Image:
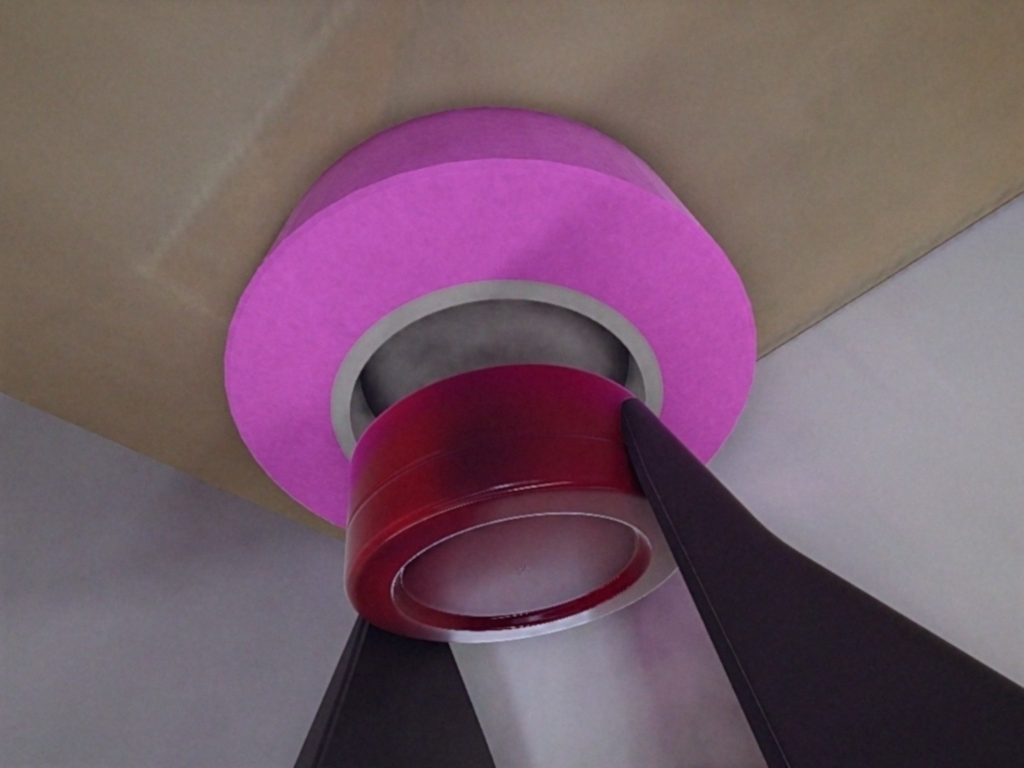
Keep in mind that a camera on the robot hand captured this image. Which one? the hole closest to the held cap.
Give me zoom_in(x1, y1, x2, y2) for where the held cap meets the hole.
zoom_in(180, 178, 770, 768)
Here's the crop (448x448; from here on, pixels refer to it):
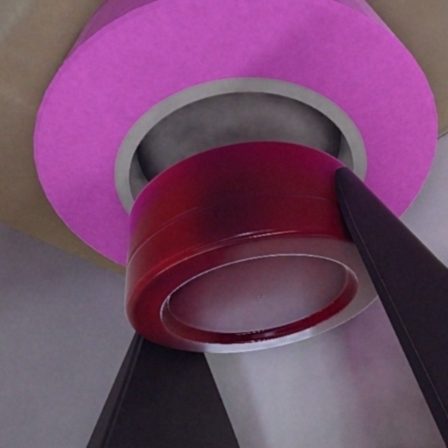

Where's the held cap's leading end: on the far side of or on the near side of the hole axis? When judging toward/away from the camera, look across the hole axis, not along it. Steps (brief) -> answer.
Leading end at (247, 222), hole at (243, 187)
Gap along the axis ≈ 7.8 mm
Pushed straight in, it lands at (245, 193)
Its miss has a component of 6.8 px to the far side
Scale that way ≈ 3.3 px/mm
Offset = 6.8 / 3.3 = 2.1 mm
Answer: far side

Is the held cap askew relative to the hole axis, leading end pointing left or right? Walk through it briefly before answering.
Leading end at (247, 222)
10 mm back along its center line: (255, 269)
If it were straight, that would be at (251, 267)
The difference has a component of 3.4 px right
At about 5.62 px/mm, that's 3.4 / 5.62 = 0.6 mm
Its back end leans asin(0.6 / 10) = 3° that way, so its leading end points left
Answer: left

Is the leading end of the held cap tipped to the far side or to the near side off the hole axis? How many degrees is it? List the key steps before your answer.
If it were straight, the held cap would be seen about 51° from end-on
It's seen about 56° from end-on
Its back end leans 56 - 51 = 5° to the far side, so its leading end points to the near side
Answer: near side, 5°

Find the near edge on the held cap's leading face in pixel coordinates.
(241, 140)

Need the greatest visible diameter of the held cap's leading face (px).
232 px

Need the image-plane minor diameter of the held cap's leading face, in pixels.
135 px

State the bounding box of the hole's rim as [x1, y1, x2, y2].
[129, 91, 353, 252]

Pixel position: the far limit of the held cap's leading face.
(252, 276)

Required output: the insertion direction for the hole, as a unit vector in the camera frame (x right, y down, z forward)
[-0.08, -0.66, 0.75]
